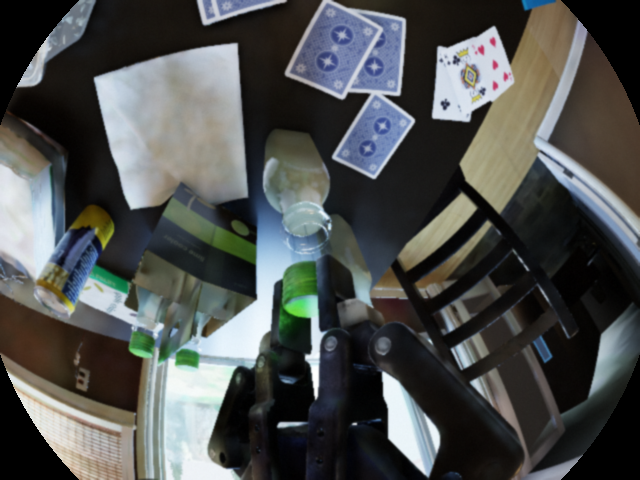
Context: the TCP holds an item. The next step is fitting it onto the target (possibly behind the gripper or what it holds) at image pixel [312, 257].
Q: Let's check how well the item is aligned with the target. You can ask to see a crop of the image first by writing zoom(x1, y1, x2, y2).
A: zoom(260, 220, 360, 320)
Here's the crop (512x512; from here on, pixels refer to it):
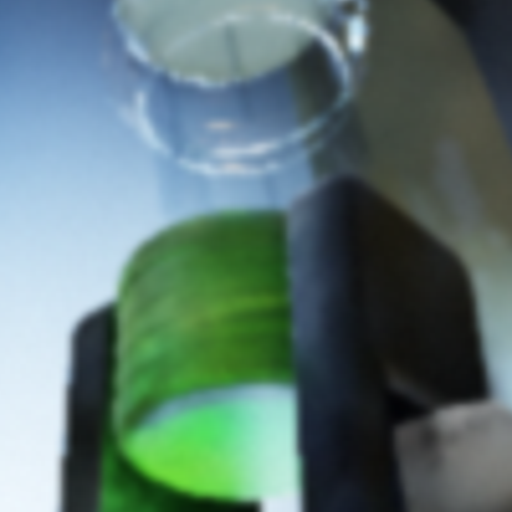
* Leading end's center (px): x=249, y=287
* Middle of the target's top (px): x=267, y=191
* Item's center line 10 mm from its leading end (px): x=252, y=374
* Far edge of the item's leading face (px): x=265, y=355
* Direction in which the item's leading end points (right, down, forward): [-0.06, -0.72, 0.69]
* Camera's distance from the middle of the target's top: 11.4 cm
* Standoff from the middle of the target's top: 3.5 mm
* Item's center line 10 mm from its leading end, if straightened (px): x=265, y=369
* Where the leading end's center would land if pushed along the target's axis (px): x=244, y=260
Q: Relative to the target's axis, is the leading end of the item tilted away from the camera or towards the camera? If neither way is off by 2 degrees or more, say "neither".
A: Towards
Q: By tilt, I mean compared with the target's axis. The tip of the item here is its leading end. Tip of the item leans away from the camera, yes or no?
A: No
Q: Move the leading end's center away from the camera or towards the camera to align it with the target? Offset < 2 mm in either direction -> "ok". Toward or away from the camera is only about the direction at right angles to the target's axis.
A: Towards
